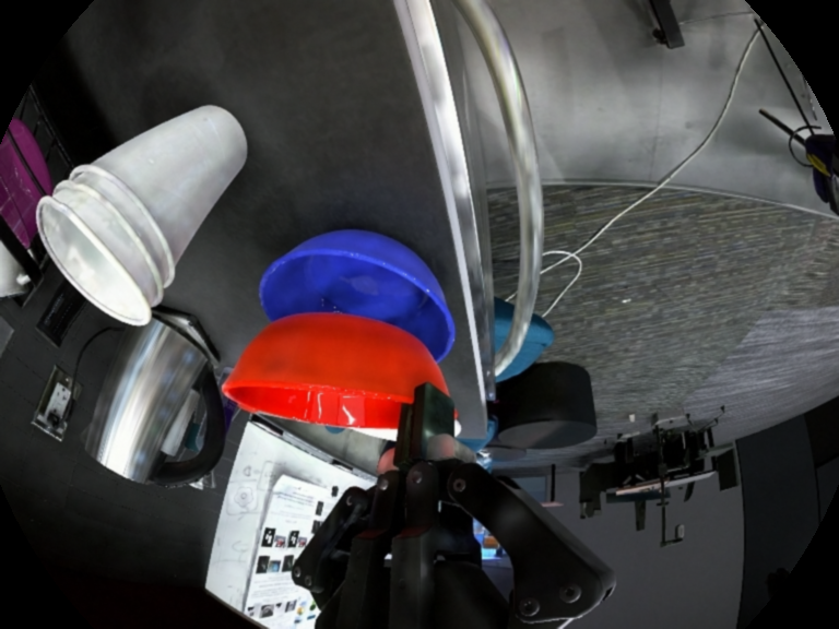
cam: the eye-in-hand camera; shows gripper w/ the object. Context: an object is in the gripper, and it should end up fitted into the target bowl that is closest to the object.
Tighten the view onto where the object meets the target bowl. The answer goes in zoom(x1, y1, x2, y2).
zoom(180, 110, 540, 470)
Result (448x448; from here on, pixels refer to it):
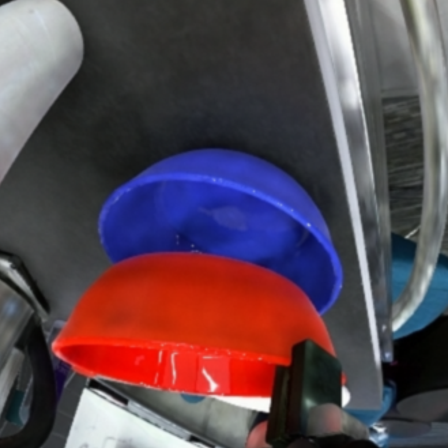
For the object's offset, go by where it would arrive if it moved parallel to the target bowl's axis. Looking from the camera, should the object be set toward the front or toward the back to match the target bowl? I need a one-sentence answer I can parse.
It should be set toward the back.
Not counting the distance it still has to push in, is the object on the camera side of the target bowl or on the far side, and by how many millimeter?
On the camera side, 6.3 mm.
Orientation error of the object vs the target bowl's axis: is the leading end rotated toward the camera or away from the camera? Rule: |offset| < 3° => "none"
Toward
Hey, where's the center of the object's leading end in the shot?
(205, 294)
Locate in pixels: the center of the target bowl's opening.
(214, 271)
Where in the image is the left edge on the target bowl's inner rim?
(102, 234)
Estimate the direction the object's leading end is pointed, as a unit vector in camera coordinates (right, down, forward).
[0.02, -0.89, 0.45]
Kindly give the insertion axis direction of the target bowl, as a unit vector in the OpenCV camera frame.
[0.14, -0.79, 0.60]
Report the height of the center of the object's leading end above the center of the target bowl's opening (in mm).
18.6 mm
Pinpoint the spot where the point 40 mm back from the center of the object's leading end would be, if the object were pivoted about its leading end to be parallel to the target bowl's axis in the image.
(184, 366)
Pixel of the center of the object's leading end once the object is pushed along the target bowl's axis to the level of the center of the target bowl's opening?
(214, 265)
